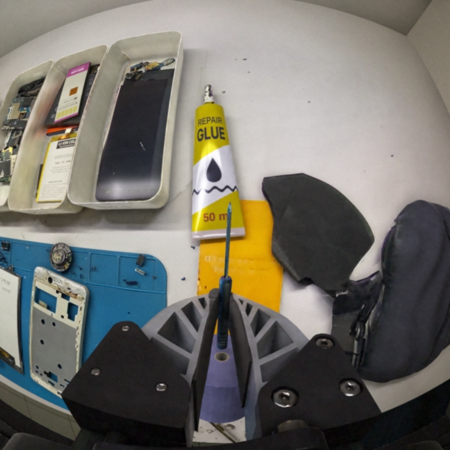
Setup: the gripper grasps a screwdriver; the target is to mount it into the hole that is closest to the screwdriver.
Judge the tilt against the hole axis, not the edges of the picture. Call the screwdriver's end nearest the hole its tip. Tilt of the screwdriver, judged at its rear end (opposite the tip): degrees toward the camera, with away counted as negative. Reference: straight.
5.0°
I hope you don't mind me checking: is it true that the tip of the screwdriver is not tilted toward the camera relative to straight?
Yes
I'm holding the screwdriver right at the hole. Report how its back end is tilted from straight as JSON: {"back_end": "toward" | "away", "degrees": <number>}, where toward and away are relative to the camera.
{"back_end": "toward", "degrees": 5.0}
